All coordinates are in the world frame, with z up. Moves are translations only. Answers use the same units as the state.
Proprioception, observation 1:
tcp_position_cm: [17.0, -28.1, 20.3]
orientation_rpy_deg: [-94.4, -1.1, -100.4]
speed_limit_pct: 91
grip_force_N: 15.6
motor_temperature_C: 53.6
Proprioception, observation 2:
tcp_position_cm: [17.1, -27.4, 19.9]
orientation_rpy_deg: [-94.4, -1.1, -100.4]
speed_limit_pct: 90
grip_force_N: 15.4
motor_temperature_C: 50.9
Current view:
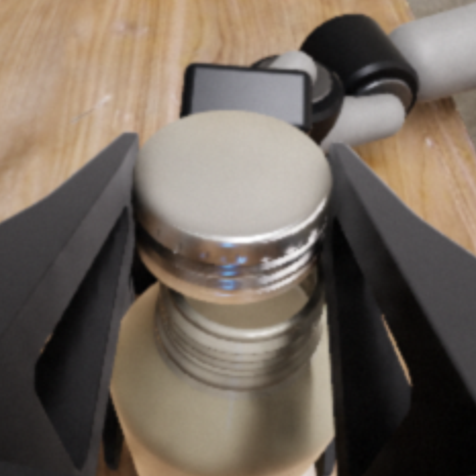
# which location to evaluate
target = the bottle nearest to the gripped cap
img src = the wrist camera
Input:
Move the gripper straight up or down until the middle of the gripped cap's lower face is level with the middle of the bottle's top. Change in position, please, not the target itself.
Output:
[0.0, 0.0, -0.5]
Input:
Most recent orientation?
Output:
[-94.4, -1.1, -100.4]
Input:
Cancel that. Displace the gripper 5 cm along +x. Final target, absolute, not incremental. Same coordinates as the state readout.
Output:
[22.1, -27.4, 19.9]
